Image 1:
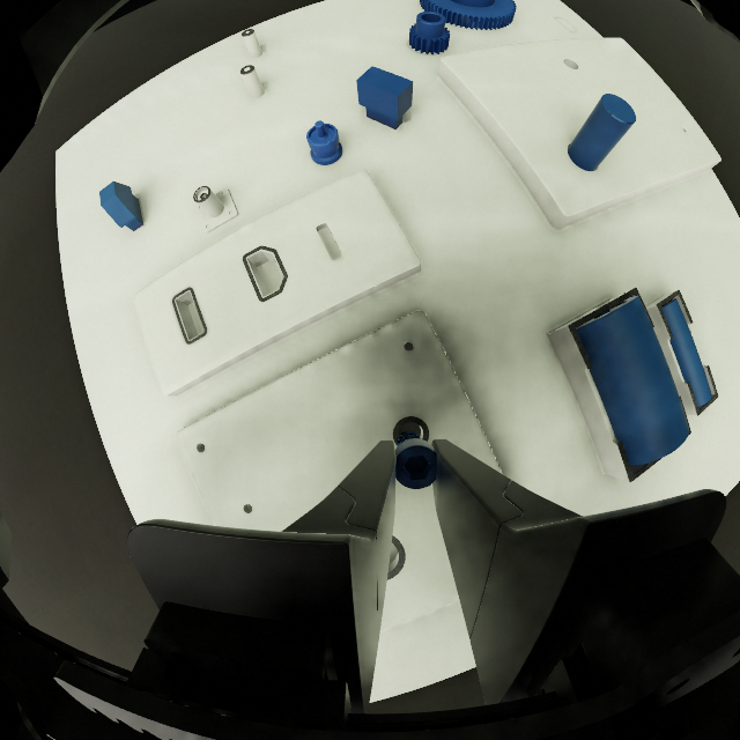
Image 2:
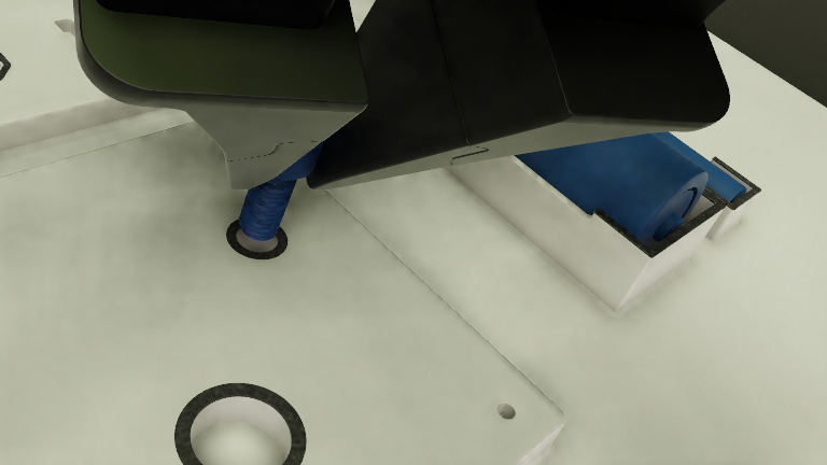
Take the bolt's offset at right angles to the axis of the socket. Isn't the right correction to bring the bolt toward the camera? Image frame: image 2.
No

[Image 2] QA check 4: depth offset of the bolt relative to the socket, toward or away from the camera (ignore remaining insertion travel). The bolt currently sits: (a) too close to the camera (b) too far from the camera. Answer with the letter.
a

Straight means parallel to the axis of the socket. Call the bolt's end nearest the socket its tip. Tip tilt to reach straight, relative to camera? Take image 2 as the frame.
5.9° toward the camera.

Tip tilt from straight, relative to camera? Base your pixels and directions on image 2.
5.9° away from the camera.

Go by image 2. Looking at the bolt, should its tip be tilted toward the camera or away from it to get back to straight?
toward

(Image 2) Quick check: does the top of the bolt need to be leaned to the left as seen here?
Yes.

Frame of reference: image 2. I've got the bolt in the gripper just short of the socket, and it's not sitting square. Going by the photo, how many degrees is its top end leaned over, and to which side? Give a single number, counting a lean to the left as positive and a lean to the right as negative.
-3.5°
